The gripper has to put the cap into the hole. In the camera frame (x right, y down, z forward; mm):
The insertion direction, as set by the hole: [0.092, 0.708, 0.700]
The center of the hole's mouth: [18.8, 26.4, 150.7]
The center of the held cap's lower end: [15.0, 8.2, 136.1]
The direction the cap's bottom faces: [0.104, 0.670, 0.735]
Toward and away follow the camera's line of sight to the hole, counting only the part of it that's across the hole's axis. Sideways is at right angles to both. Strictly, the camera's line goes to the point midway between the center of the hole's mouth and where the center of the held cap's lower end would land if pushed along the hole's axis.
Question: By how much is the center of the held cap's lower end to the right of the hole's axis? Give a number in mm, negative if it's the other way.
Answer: -1.8
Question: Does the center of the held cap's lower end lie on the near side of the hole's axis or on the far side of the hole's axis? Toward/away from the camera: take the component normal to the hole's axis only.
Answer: Far side
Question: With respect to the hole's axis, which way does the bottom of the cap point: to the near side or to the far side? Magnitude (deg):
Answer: 3 degrees to the far side
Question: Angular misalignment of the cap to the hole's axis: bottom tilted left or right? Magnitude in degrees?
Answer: 0 degrees
